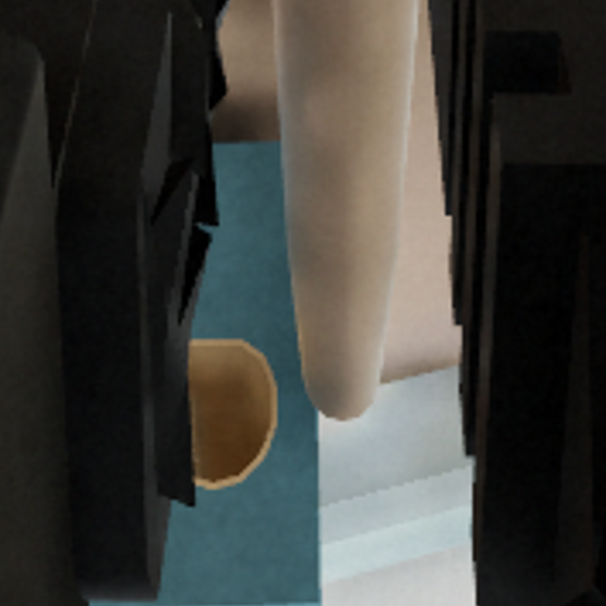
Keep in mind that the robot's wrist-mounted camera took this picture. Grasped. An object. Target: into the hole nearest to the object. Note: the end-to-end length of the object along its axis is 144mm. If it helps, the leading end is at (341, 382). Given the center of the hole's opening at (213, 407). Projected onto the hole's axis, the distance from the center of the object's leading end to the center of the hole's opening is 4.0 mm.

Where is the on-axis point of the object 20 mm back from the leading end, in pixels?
(342, 245)

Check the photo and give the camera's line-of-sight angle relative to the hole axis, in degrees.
16.8 degrees

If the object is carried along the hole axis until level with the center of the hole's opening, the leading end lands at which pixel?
(340, 402)

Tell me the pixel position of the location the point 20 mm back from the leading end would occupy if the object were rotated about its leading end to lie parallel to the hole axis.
(342, 272)

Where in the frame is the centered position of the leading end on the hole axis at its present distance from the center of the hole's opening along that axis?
(211, 388)

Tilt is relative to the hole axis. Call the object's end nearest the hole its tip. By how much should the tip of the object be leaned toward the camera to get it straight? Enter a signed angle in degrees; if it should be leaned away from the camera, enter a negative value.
-4.5°

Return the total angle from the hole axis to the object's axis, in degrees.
4.5 degrees
